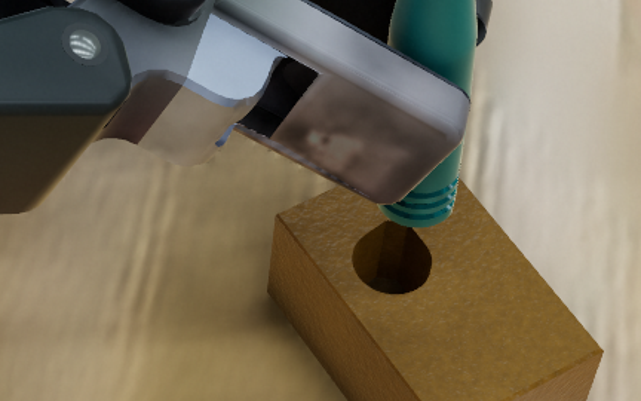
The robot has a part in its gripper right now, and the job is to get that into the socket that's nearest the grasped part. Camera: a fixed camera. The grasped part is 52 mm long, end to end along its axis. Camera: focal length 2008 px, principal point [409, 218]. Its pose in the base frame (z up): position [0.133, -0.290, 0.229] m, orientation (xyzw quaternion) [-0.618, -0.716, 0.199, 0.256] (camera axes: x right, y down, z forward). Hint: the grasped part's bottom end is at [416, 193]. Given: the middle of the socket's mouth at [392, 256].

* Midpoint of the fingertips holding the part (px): [439, 105]
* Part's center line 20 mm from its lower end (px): [426, 103]
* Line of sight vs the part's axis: 39 deg
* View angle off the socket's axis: 37 deg
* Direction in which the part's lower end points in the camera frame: [-0.06, 0.61, 0.79]
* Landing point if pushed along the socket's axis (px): [396, 295]
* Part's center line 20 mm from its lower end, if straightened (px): [434, 104]

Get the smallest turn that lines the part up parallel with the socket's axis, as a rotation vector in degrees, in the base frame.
[-3, 0, 0]

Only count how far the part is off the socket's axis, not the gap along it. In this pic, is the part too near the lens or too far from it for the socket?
Too near

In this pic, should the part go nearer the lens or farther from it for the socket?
Farther

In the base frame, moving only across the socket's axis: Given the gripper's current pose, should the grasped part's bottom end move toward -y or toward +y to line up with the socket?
-y

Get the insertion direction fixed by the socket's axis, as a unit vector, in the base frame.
[0.00, 0.00, -1.00]

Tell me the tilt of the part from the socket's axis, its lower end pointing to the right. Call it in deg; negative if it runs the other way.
3

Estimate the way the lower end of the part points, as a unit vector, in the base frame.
[0.00, 0.06, -1.00]

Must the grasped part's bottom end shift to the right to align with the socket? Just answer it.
No
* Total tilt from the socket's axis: 3 deg
